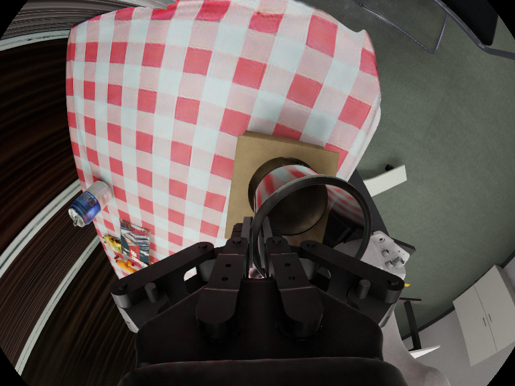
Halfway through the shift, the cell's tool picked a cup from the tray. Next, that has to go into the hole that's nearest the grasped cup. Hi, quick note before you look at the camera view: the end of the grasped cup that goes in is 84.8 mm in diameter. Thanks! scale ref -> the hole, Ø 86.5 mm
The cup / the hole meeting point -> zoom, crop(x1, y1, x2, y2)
crop(180, 140, 330, 290)
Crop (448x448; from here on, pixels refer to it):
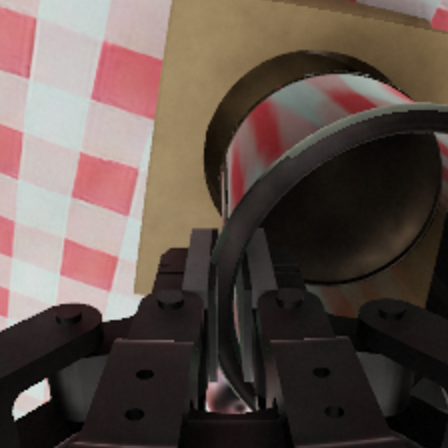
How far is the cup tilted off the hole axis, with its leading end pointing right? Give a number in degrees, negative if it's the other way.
1.0
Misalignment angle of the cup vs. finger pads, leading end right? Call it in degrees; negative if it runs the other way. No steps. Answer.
-0.3
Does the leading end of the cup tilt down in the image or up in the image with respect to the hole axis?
up
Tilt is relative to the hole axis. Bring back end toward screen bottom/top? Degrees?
Toward screen top, 6.5°
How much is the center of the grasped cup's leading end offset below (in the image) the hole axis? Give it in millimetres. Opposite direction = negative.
6.4
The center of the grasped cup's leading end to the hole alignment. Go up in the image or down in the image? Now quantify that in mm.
up, 6.4 mm
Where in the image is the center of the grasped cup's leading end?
[333, 181]
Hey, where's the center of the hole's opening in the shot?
[314, 159]
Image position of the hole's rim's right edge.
[419, 159]
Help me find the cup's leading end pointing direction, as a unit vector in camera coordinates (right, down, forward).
[-0.02, -0.26, 0.97]
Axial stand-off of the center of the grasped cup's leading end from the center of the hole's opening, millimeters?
Unclear when looking along the axis: probably 0 to 18 mm. A look from the side would settle it.
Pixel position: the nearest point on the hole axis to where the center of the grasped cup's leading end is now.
[320, 164]
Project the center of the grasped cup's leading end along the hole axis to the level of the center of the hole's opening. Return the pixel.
[327, 175]
